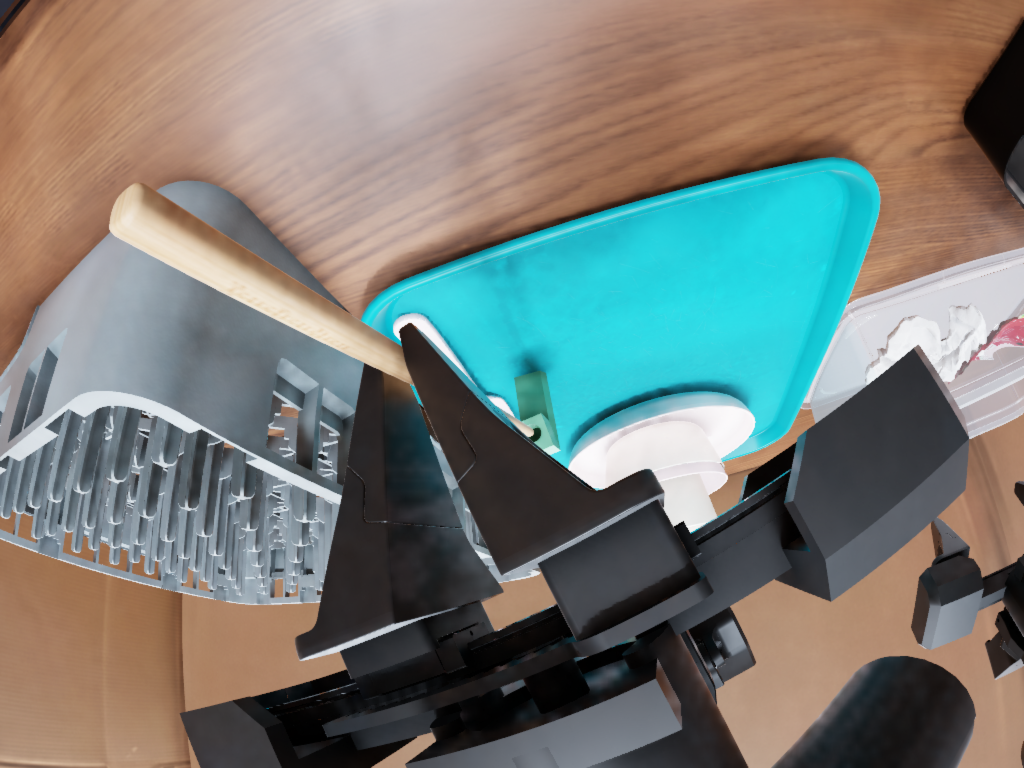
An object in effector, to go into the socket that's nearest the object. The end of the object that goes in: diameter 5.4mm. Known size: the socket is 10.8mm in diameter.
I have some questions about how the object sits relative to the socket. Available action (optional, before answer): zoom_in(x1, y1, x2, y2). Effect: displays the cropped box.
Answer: zoom_in(470, 380, 570, 480)
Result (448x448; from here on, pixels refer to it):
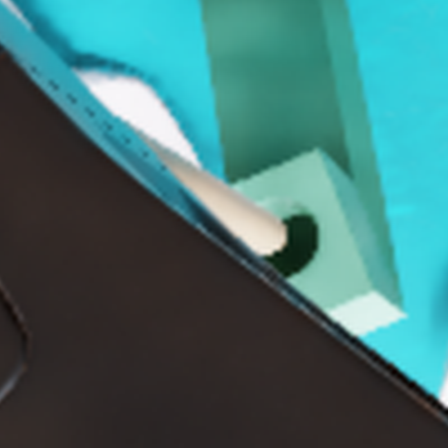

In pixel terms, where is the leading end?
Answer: (268, 235)

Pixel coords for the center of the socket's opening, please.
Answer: (278, 238)

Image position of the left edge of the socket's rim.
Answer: (237, 239)

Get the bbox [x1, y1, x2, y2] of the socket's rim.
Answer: [237, 196, 319, 279]

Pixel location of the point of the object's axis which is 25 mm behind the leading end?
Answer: (221, 210)

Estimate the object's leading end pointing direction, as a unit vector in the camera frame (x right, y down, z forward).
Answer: [0.25, 0.21, 0.95]

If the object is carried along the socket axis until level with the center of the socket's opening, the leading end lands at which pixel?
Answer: (287, 248)

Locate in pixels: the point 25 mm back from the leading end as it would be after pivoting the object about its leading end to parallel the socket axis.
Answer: (223, 202)

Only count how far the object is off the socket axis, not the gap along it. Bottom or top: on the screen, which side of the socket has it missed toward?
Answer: bottom

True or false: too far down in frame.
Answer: True

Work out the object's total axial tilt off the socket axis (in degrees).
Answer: 2.1°
